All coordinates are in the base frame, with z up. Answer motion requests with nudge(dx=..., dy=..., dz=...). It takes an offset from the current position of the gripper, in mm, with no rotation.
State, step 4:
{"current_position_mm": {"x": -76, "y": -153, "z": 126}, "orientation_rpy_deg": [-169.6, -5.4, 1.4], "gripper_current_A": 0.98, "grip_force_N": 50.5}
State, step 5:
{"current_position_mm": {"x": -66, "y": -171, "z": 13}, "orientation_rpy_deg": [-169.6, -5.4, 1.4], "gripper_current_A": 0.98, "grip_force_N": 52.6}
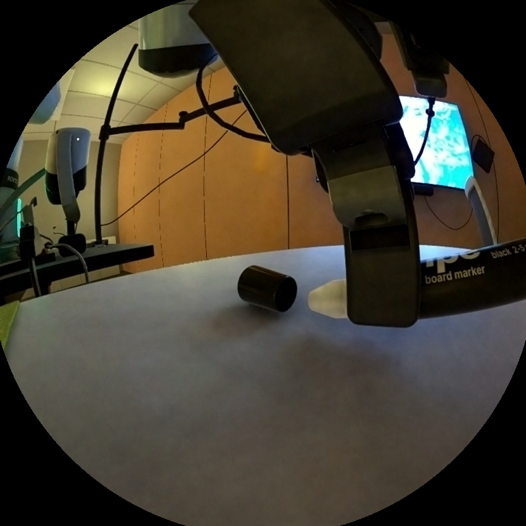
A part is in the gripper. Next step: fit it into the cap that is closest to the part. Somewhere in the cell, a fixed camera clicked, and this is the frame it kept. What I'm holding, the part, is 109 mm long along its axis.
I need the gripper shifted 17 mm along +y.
nudge(dx=0, dy=17, dz=0)
